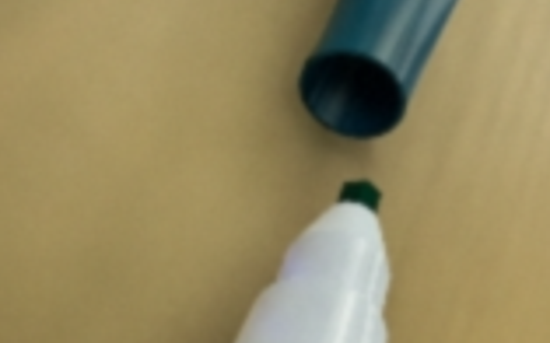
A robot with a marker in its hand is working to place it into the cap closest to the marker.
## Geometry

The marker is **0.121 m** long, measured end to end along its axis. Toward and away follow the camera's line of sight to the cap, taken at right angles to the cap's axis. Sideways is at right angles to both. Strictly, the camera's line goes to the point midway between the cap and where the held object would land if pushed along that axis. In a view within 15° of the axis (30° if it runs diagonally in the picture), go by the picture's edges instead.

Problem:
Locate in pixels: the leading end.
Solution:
[359, 184]
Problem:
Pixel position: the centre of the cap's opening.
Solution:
[352, 94]
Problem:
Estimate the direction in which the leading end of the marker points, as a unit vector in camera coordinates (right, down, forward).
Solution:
[0.17, -0.60, 0.78]
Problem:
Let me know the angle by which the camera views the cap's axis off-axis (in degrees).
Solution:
41 degrees
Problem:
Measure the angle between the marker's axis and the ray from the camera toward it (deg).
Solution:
43 degrees
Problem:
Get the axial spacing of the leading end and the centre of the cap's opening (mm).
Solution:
14.7 mm
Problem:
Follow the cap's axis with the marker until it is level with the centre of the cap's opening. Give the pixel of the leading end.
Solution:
[390, 111]
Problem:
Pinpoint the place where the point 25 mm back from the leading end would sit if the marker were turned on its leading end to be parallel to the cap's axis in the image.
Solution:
[297, 328]
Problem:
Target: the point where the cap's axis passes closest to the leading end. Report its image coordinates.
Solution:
[318, 166]
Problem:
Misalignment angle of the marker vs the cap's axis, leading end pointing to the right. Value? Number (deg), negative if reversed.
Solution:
-4
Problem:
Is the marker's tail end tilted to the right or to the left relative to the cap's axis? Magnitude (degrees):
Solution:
Right, 4 degrees
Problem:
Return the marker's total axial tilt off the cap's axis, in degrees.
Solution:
4 degrees
